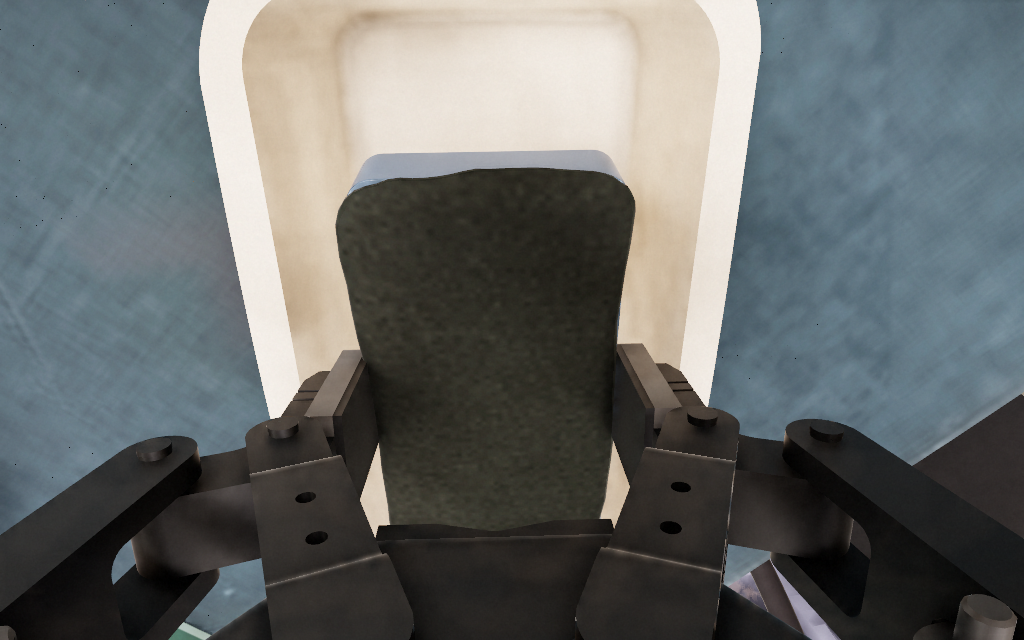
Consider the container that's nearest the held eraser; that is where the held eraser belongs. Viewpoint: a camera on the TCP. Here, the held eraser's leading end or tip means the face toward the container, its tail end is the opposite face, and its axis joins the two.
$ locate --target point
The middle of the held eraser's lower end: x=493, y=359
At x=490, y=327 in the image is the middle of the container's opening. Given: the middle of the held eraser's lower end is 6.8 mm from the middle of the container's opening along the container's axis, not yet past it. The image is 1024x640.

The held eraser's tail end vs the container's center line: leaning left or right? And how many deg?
0°

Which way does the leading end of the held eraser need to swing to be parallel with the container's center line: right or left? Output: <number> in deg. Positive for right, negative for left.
0

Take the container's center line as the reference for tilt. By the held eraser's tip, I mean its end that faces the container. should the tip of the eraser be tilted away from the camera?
yes

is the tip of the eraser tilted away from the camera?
no

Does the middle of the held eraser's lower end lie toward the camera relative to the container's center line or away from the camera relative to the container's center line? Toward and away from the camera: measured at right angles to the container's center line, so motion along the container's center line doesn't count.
Away

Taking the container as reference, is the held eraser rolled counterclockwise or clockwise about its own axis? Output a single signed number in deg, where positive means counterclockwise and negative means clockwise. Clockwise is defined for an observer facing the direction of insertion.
0

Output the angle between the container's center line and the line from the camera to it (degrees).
29°

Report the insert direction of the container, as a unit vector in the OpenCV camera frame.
[-0.03, -0.48, 0.88]

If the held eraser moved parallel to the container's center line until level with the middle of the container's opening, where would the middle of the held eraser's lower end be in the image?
x=493, y=345

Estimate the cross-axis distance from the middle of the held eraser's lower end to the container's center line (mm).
5.6 mm
